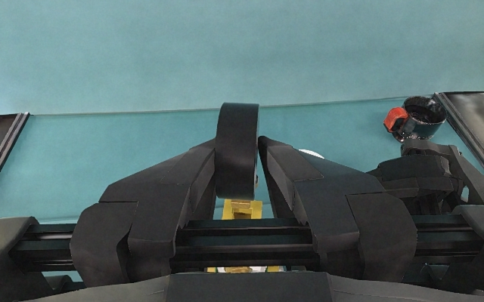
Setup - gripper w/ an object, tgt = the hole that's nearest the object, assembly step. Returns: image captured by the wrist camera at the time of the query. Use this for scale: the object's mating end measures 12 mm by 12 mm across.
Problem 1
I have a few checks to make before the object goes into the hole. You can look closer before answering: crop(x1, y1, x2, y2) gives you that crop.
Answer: crop(190, 130, 290, 230)
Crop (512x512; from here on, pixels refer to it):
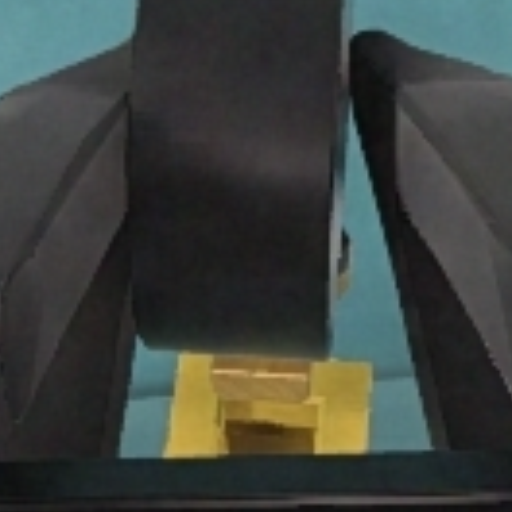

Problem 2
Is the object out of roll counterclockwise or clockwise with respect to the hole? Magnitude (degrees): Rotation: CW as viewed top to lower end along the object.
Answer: 1° counterclockwise

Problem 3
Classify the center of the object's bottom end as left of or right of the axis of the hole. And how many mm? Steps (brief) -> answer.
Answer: Lower end at [265, 367], hole at [266, 439]
Gap along the axis ≈ 11.9 mm
Pushed straight in, it lands at [265, 412]
Its miss has a component of 1.5 px left
Scale that way ≈ 7.61 px/mm
Offset = 1.5 / 7.61 = 0.2 mm
Answer: 0.2 mm left

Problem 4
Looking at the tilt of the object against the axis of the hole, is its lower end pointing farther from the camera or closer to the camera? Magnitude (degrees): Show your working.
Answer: If it were straight, the object would be seen about 30° from end-on
It's seen about 31° from end-on
Its top leans 31 - 30 = 1° farther from the camera, so its lower end points closer to the camera
Answer: 1° closer

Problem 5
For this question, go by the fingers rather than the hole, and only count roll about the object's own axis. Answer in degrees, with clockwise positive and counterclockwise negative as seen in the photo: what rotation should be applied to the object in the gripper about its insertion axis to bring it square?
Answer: -6°

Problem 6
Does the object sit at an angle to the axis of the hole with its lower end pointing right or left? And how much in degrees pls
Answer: 1° right

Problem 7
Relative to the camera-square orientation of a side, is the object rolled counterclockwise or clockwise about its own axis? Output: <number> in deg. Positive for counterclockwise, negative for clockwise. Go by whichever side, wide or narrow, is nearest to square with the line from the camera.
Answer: -7

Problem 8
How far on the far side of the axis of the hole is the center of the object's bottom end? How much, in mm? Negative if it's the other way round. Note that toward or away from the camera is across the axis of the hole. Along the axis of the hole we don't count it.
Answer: 4.0

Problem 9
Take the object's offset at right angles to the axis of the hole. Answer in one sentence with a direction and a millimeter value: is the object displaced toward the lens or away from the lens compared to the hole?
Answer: It is displaced 4.0 mm away from the lens.
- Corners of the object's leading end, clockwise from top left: [227, 327], [312, 333], [306, 408], [217, 402]
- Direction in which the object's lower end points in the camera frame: [0.02, 0.65, 0.76]
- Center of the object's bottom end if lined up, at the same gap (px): [267, 395]
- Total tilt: 2°
